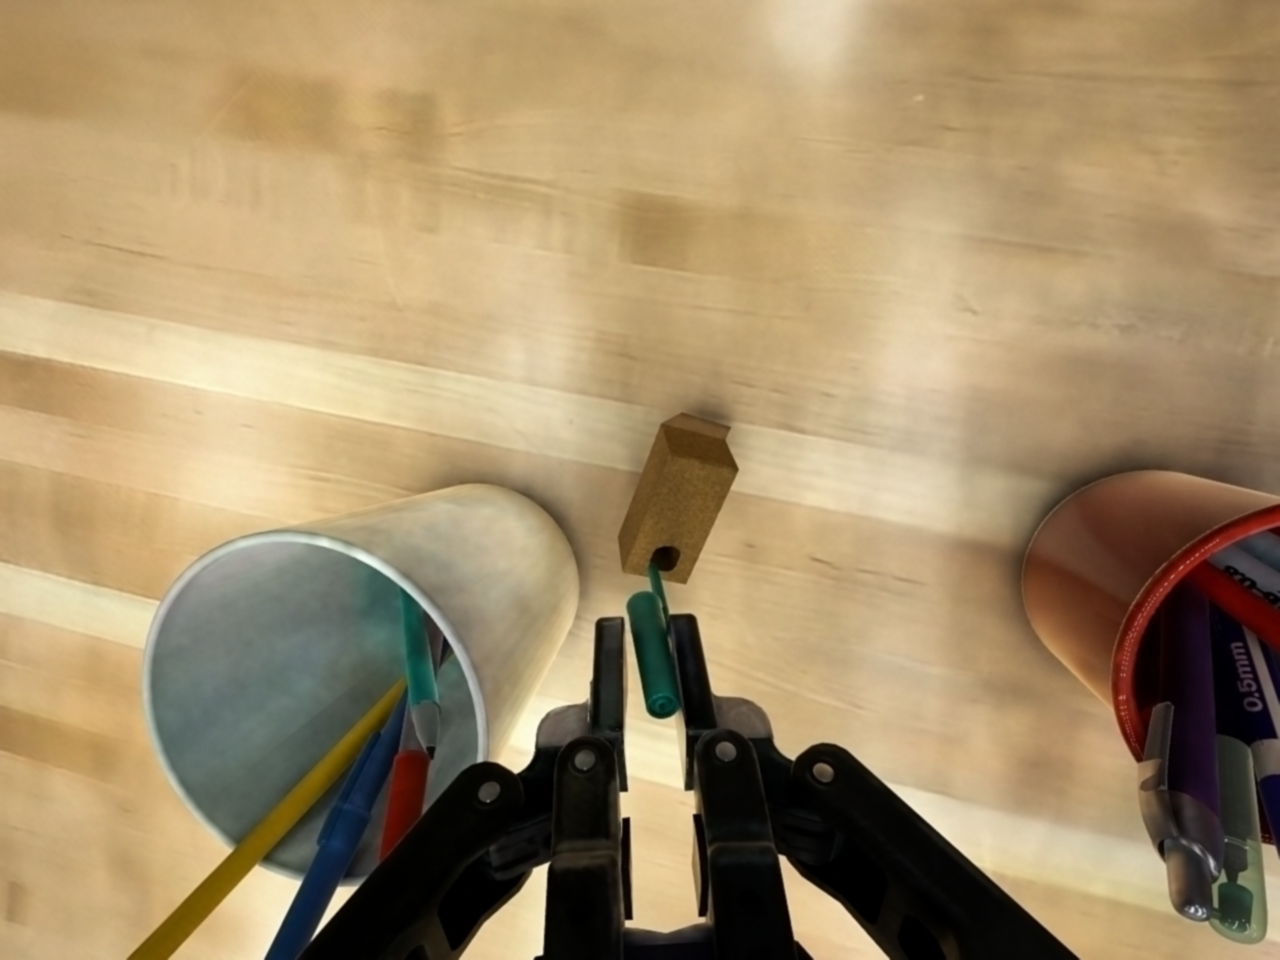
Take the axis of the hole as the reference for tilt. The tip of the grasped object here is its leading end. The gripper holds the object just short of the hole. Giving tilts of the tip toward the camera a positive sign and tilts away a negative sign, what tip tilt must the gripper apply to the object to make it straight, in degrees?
+6.8°

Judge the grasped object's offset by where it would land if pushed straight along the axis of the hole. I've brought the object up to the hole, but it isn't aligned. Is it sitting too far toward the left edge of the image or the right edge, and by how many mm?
The left edge, 4.5 mm

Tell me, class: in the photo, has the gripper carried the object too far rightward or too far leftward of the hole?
It has carried it too far leftward.

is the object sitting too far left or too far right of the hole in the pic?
too far left
